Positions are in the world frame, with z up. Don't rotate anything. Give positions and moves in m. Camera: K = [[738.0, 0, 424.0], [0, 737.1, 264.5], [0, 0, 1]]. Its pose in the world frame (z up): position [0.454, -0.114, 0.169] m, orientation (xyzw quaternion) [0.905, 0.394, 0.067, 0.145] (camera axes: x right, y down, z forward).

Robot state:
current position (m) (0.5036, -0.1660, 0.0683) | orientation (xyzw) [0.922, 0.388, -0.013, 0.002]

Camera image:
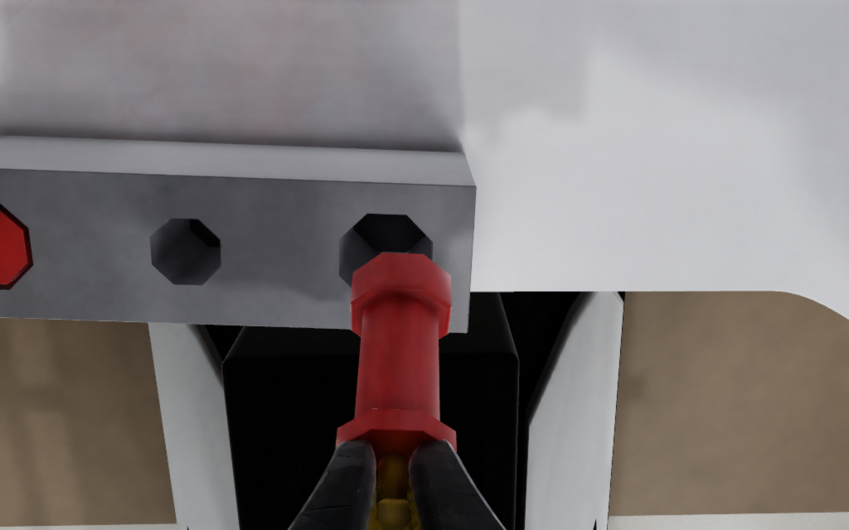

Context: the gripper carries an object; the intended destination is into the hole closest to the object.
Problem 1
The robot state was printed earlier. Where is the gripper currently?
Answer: (0.5036, -0.1660, 0.0683)
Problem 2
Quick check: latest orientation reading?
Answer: [0.922, 0.388, -0.013, 0.002]
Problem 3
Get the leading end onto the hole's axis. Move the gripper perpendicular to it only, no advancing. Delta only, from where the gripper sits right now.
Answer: (-0.0010, -0.0048, 0.0000)
